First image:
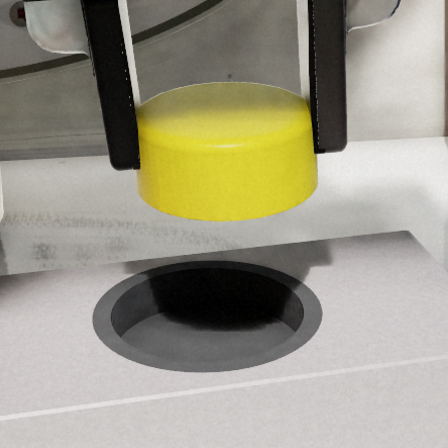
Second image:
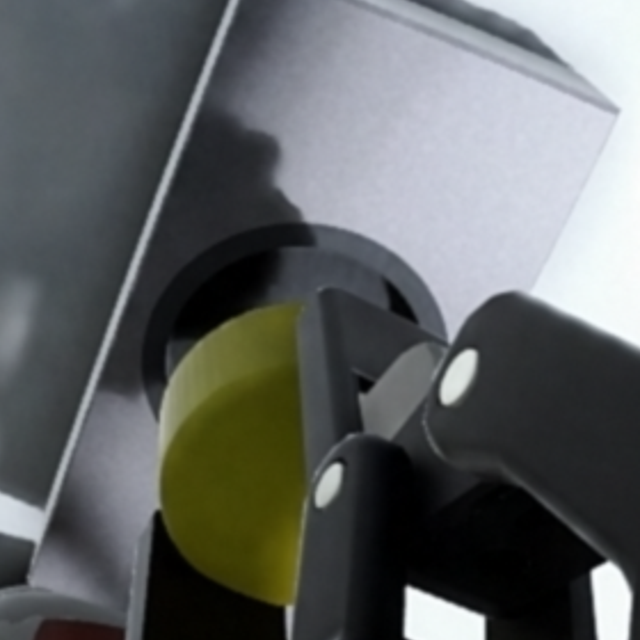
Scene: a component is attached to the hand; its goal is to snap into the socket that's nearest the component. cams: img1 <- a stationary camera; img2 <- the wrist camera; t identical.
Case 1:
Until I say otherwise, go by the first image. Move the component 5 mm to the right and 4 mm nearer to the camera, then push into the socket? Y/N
No. That move goes the wrong way. Tilt the component's tail end 2.1° further from the camera, pivoting on its leading end. Move the component 5 mm to the left and 4 mm nearer to the camera. Then push it straight in.
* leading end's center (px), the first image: [227, 182]
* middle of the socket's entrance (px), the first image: [207, 311]
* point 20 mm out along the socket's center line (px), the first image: [205, 230]
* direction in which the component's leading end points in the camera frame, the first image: [0.03, 0.90, 0.43]
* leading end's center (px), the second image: [300, 426]
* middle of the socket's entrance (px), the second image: [296, 368]
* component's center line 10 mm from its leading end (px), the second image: [305, 467]
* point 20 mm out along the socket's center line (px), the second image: [301, 430]
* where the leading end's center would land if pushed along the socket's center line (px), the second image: [292, 333]
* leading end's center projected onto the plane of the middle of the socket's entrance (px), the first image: [229, 301]
